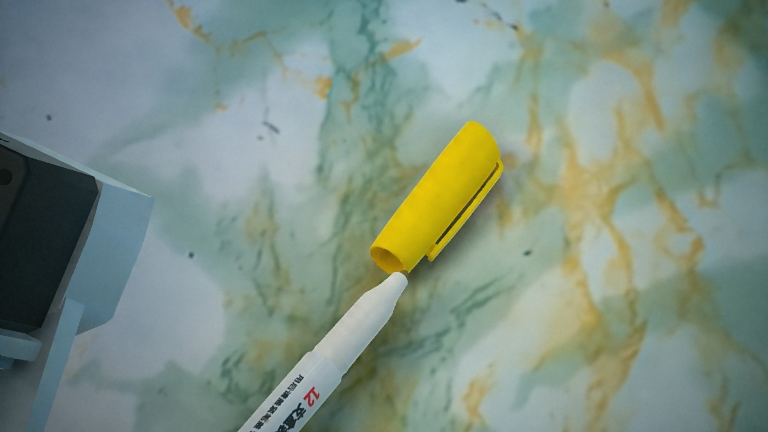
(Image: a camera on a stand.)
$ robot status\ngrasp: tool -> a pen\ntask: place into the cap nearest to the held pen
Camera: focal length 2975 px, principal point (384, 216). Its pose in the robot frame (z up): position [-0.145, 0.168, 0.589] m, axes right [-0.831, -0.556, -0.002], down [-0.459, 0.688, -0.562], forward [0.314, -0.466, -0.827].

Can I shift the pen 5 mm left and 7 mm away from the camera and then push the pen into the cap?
Not yet. Swing the pen's tail end 2 degrees right and 3 degrees away from the camera, pivoting on its leading end. Then make that move, and push it straight in.
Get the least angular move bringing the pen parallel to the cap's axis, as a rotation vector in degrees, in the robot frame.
[-3, 0, 1]
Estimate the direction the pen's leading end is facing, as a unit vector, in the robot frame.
[-0.02, -1.00, -0.05]
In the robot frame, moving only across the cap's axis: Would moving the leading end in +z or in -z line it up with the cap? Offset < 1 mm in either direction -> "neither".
-z
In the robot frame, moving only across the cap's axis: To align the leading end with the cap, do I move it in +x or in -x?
+x
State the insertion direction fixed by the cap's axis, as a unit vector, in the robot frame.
[0.00, -1.00, 0.01]
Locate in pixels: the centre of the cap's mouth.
(388, 261)
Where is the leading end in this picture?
(406, 271)
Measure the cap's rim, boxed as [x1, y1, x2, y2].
[371, 247, 404, 276]
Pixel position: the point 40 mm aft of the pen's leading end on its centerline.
(304, 389)
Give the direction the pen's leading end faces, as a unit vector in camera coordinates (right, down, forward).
[0.57, -0.65, 0.50]
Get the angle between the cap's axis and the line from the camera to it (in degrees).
63 degrees
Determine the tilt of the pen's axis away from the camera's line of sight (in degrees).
61 degrees
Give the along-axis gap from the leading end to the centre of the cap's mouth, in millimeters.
2 mm
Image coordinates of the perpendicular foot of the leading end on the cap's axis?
(382, 268)
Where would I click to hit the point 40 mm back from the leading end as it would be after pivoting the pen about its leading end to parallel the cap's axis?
(307, 396)
